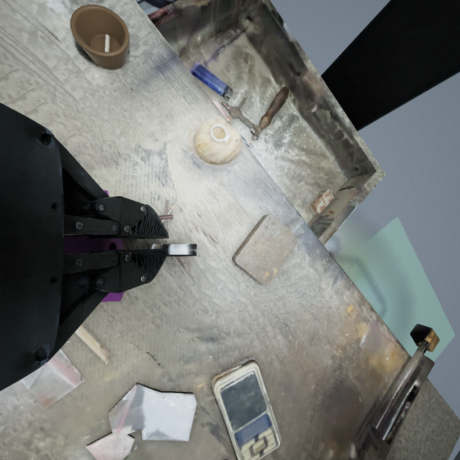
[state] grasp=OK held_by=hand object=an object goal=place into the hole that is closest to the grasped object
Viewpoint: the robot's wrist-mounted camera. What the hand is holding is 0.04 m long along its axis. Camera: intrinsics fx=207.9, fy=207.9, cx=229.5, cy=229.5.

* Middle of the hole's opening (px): x=112, y=250
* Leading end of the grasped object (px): x=152, y=249
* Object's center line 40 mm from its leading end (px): x=196, y=249
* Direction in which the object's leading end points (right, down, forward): [-1.00, -0.01, -0.03]
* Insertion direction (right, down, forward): [-1.00, 0.00, -0.09]
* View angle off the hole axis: 66 degrees
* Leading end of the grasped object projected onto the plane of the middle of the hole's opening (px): x=115, y=250
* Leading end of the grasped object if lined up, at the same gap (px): x=150, y=249
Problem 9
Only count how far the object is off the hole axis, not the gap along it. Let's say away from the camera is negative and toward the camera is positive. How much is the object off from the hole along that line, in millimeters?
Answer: -6 mm
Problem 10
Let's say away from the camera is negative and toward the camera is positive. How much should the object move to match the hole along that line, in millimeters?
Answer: +6 mm
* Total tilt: 3 degrees
